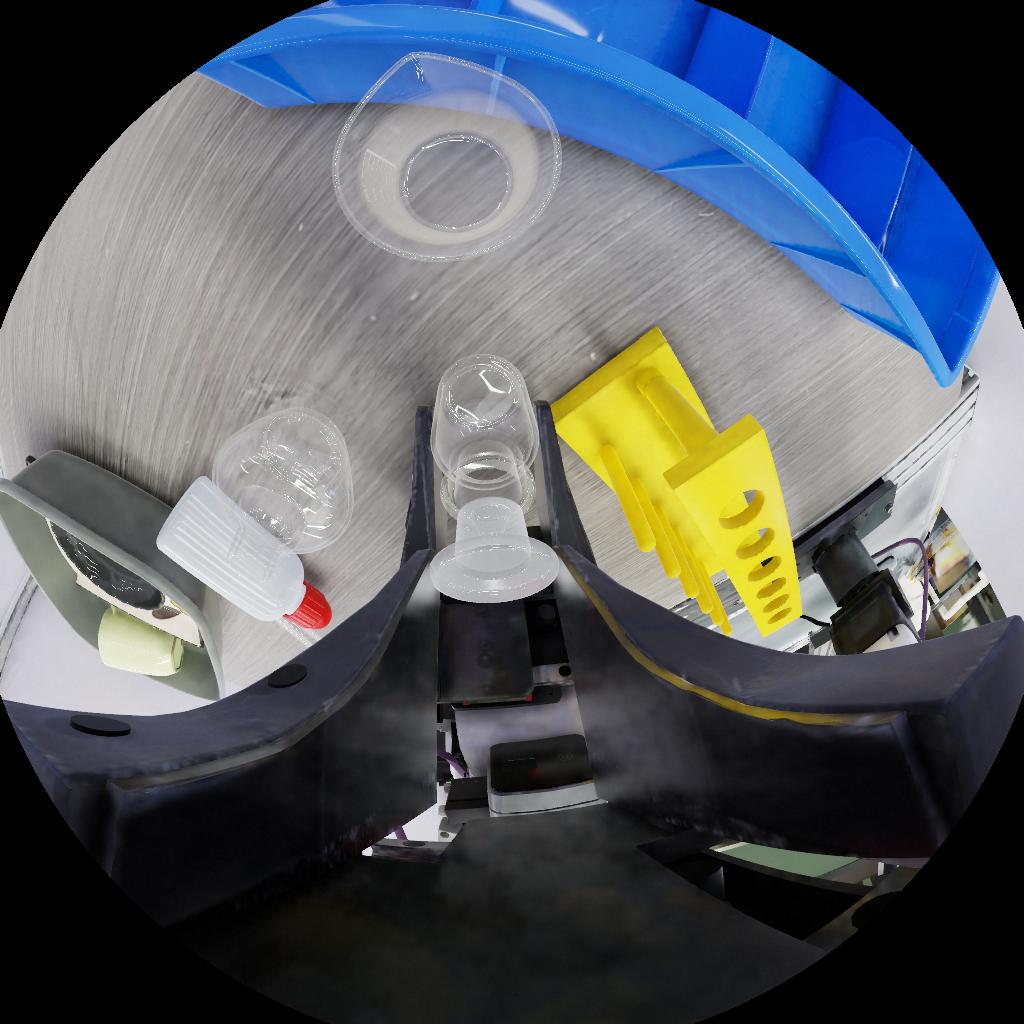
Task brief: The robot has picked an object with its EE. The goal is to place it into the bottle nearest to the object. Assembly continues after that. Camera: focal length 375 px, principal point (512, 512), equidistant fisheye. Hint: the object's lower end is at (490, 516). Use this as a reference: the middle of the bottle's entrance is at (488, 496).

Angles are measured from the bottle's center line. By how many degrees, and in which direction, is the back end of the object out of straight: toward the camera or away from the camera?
9°, away from the camera
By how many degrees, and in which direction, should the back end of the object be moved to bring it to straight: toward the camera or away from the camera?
9°, toward the camera
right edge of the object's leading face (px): (523, 514)
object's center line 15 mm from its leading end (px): (493, 557)
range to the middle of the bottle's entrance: 12.9 cm
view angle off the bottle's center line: 42°
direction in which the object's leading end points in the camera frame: [-0.09, -0.81, 0.58]
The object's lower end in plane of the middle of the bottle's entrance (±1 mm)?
no
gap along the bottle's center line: 9.8 mm
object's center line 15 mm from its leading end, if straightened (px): (492, 552)
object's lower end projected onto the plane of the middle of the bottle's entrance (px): (488, 496)
